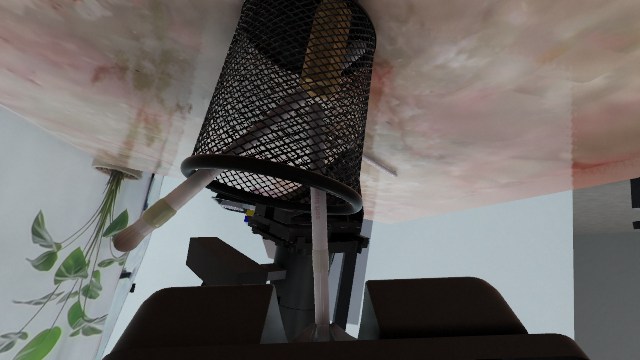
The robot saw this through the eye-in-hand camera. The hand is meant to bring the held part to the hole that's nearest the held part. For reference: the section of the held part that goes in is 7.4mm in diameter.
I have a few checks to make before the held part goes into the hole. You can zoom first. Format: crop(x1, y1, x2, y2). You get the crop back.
crop(260, 60, 360, 160)
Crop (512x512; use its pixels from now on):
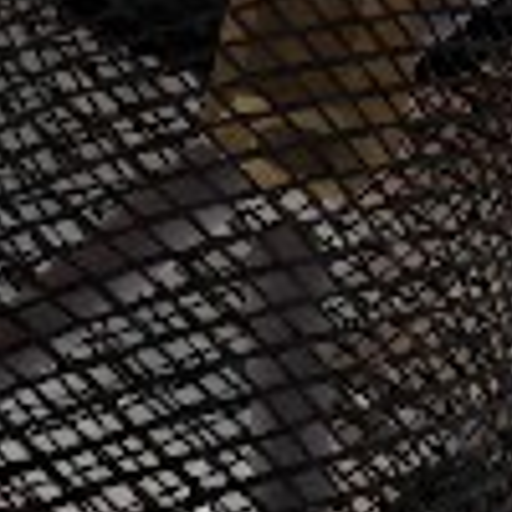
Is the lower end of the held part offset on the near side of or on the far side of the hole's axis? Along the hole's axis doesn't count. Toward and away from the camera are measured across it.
Far side
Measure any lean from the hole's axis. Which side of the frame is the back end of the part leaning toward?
Right
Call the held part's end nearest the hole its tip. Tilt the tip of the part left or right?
Right
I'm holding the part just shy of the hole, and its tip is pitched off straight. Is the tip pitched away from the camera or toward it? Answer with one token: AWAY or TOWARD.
TOWARD
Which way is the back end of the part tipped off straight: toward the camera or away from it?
The back end is tipped away from the camera.
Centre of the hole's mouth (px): (296,150)
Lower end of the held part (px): (283,227)
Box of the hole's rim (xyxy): [250, 124, 342, 174]
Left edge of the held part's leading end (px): (251,227)
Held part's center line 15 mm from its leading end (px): (289,391)
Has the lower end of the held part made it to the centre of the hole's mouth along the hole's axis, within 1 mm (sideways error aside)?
No
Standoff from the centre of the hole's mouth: 6.9 mm
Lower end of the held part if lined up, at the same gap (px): (282,217)
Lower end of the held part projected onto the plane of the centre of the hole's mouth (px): (297,160)
